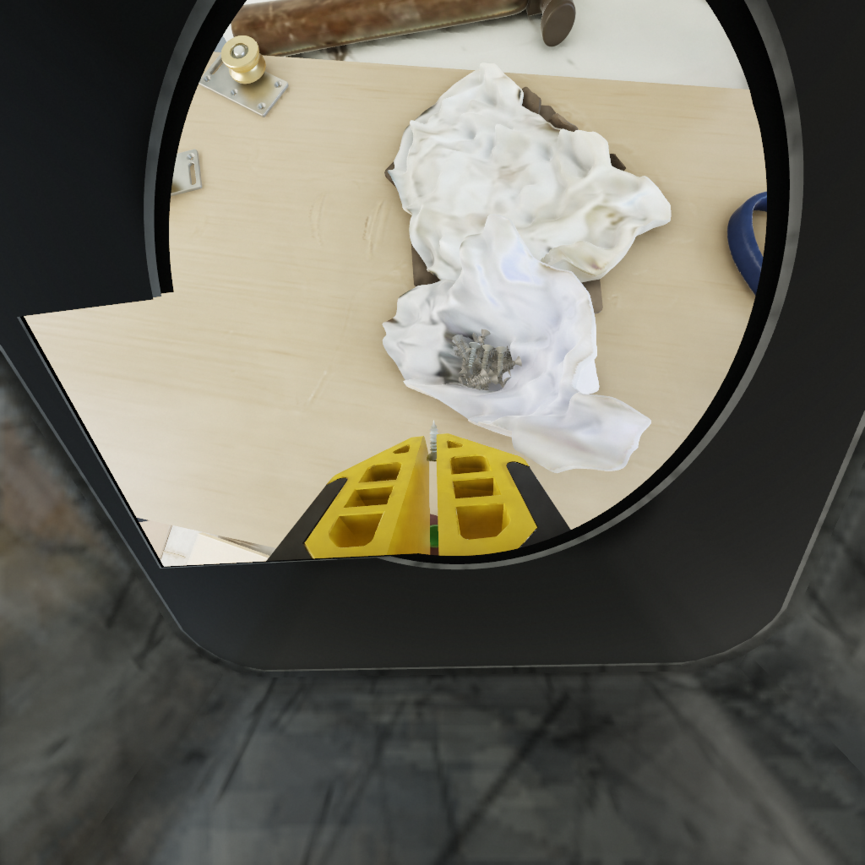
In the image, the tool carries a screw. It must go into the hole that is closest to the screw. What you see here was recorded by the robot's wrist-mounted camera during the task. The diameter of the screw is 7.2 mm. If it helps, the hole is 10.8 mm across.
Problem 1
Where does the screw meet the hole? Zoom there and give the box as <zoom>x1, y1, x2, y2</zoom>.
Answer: <zoom>330, 380, 540, 590</zoom>
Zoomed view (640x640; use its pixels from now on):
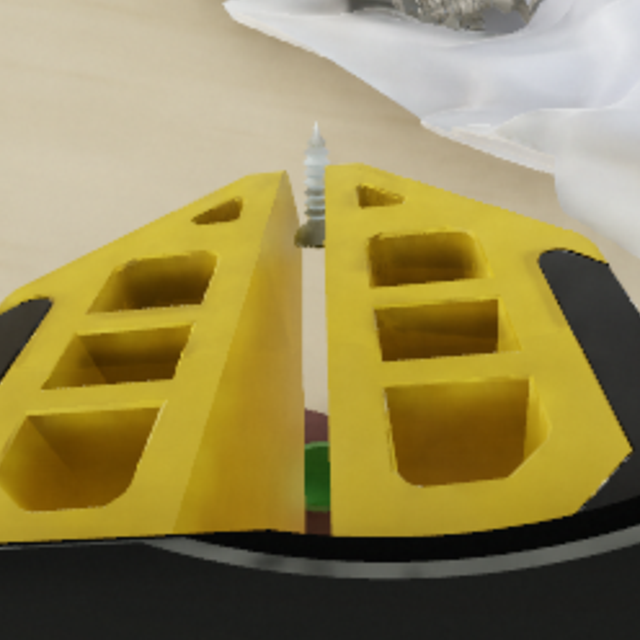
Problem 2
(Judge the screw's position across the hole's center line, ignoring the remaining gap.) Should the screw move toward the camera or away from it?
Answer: toward
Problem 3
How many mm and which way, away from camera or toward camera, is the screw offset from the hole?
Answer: 11 mm away from the camera.
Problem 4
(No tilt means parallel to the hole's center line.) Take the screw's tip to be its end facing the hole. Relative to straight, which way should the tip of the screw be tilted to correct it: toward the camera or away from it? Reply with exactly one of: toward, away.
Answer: away
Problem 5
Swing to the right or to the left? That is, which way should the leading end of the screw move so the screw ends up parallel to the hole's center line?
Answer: Right
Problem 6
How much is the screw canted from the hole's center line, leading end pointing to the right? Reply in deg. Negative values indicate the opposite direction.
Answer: -3
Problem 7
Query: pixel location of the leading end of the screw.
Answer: x=317, y=245
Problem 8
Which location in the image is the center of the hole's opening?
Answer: x=321, y=474
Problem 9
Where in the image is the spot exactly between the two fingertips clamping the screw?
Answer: x=313, y=197
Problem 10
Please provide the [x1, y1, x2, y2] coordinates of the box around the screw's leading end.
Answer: [290, 237, 344, 253]
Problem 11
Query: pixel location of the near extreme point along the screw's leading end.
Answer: x=318, y=253
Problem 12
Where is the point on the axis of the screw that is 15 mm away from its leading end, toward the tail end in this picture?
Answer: x=316, y=133
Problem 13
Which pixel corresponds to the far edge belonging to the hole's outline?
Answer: x=320, y=446
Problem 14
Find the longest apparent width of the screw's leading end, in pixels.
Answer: 54 px
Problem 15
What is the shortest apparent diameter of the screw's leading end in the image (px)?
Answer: 16 px
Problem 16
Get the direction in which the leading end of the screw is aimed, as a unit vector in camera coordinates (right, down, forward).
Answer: [0.01, 0.98, 0.19]
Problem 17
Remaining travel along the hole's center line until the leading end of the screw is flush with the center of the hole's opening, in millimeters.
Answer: 29 mm
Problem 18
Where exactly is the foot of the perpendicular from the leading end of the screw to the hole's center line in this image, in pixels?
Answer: x=311, y=287
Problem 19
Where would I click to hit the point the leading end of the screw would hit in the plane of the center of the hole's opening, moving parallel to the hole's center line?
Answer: x=326, y=421
